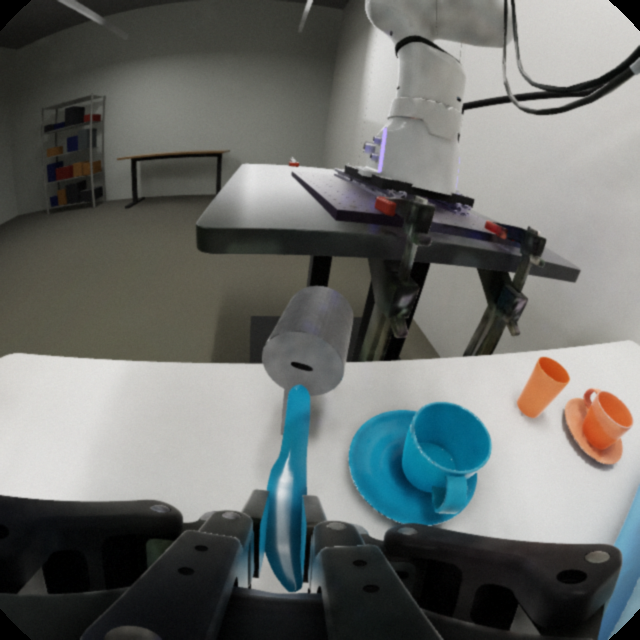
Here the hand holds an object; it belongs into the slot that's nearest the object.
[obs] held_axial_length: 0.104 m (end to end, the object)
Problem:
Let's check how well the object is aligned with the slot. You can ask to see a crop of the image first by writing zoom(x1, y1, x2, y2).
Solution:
zoom(220, 350, 350, 480)
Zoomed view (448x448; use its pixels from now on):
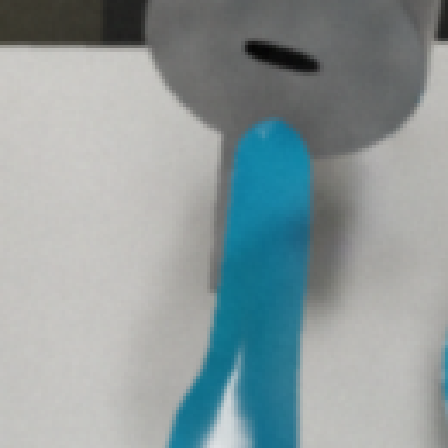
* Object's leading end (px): [276, 123]
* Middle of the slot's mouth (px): [281, 57]
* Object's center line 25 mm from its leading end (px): [263, 248]
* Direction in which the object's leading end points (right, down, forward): [0.02, -0.54, 0.84]

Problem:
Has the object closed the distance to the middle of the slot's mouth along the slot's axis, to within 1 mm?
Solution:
No
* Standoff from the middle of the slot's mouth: 11.2 mm
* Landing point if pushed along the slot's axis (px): [291, 77]

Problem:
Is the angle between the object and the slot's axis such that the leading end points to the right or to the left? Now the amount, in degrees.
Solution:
9.2° left

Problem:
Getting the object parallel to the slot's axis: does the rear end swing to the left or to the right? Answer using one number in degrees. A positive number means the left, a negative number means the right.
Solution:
9.2

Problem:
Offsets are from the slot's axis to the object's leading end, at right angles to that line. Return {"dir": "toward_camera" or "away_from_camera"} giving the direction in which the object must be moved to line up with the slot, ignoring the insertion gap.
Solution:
{"dir": "toward_camera"}

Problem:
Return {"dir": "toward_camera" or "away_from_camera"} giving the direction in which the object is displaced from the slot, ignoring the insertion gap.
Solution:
{"dir": "away_from_camera"}

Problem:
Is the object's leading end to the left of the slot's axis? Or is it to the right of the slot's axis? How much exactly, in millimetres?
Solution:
2.6 mm right
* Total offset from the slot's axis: 4.5 mm
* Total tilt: 9.4°
